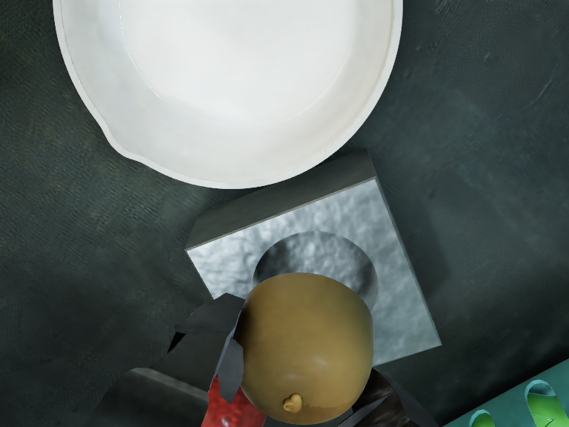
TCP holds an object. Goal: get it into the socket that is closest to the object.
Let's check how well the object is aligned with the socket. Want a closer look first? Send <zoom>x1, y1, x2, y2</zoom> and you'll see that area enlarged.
<zoom>130, 77, 480, 427</zoom>
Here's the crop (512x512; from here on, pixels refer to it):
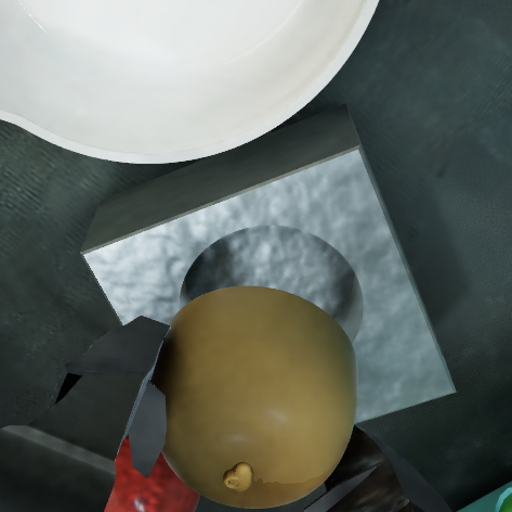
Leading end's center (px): x=256, y=360
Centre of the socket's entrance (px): x=269, y=309
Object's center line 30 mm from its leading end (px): x=241, y=468
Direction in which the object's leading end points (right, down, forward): [0.13, -0.56, 0.82]
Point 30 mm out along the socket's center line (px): x=271, y=375
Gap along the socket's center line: 37.6 mm
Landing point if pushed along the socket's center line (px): x=255, y=278
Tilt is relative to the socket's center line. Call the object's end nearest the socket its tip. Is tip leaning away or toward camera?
toward
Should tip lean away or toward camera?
away
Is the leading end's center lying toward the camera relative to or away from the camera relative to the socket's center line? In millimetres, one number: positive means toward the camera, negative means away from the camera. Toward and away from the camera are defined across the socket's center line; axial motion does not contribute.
10.0
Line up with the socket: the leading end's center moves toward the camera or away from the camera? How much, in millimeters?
Away, 10.0 mm
